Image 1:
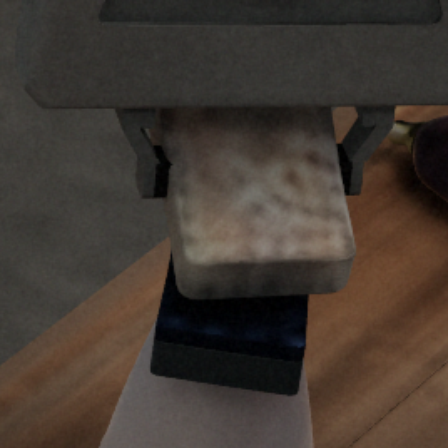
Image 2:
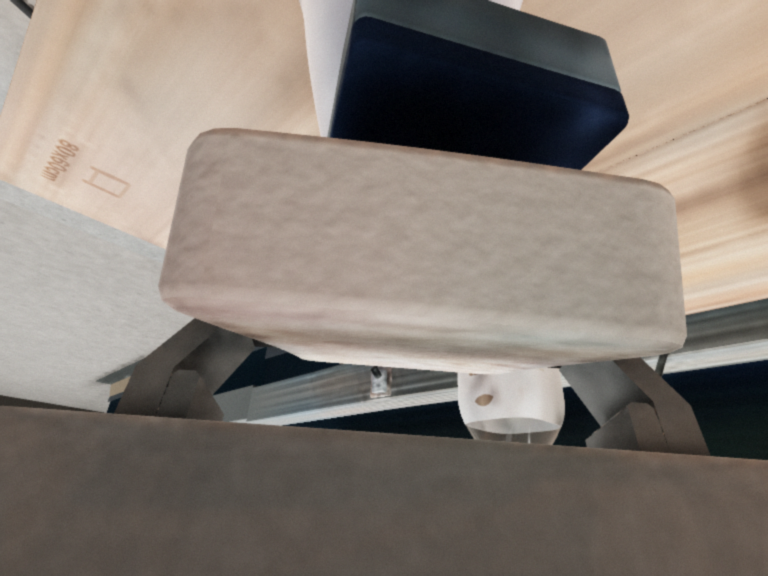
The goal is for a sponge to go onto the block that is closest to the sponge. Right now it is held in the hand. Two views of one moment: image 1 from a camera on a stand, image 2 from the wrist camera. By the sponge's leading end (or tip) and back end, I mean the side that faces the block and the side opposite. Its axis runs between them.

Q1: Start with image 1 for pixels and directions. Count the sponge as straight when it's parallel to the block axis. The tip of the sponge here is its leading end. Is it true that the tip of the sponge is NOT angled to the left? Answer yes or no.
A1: no
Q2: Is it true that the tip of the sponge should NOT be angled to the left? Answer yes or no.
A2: yes
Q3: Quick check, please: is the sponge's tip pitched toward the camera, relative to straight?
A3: No
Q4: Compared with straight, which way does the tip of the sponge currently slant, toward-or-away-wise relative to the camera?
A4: Away from the camera
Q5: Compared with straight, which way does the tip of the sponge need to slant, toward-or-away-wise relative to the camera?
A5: Toward the camera
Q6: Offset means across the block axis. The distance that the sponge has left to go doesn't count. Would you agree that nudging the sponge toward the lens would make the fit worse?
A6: No
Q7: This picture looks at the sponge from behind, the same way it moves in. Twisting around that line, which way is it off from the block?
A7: Counterclockwise.
